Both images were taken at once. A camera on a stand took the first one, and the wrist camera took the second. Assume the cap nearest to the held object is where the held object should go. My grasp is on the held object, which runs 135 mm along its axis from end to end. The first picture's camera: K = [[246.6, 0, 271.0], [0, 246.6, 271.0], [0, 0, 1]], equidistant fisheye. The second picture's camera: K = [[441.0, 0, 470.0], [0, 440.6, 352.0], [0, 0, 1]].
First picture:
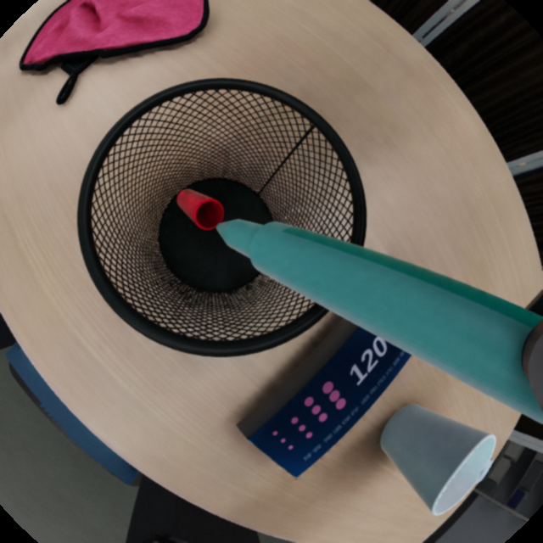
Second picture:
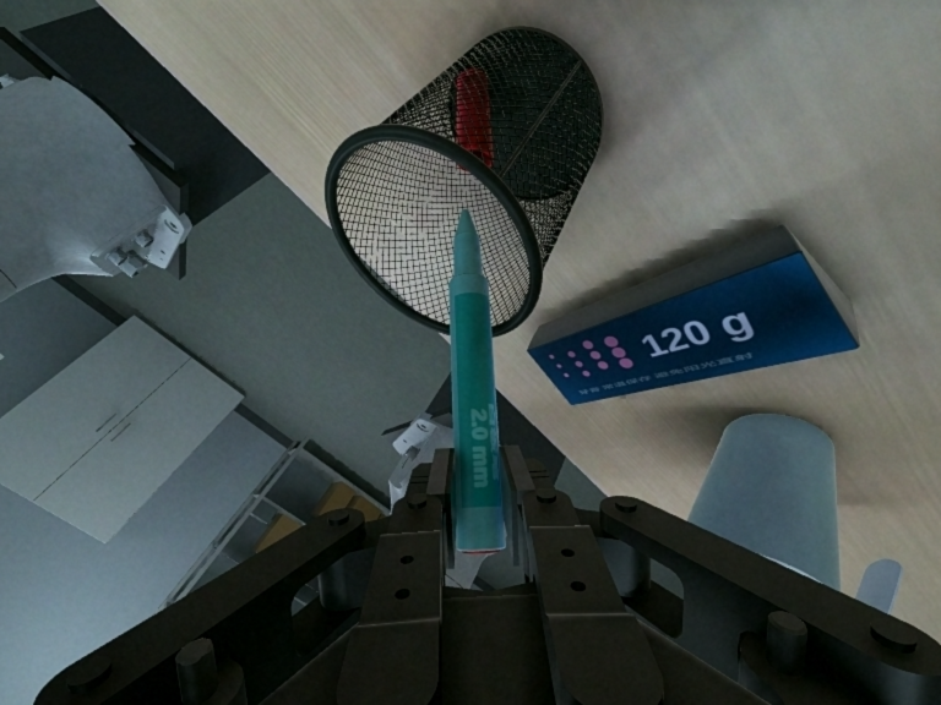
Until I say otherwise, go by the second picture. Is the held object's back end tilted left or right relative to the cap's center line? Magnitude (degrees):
right, 1°
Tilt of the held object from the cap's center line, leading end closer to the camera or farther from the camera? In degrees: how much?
farther, 7°
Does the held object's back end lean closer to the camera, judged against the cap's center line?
yes
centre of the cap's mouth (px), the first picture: [209, 214]
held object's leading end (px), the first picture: [219, 226]
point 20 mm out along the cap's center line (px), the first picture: [225, 225]
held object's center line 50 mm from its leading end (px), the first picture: [306, 261]
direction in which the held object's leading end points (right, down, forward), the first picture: [-0.61, -0.32, 0.72]
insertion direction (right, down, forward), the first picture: [-0.56, -0.43, 0.71]
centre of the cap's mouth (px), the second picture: [474, 162]
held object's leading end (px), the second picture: [465, 210]
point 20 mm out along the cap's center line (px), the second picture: [476, 202]
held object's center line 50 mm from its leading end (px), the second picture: [470, 316]
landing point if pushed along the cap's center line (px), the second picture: [464, 162]
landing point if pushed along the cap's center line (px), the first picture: [200, 213]
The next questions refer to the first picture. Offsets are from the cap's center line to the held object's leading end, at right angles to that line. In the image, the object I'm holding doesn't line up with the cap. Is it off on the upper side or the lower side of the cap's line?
upper
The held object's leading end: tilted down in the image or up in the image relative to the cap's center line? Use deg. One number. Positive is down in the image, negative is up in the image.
+6
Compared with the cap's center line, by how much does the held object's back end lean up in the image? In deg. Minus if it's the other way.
+6
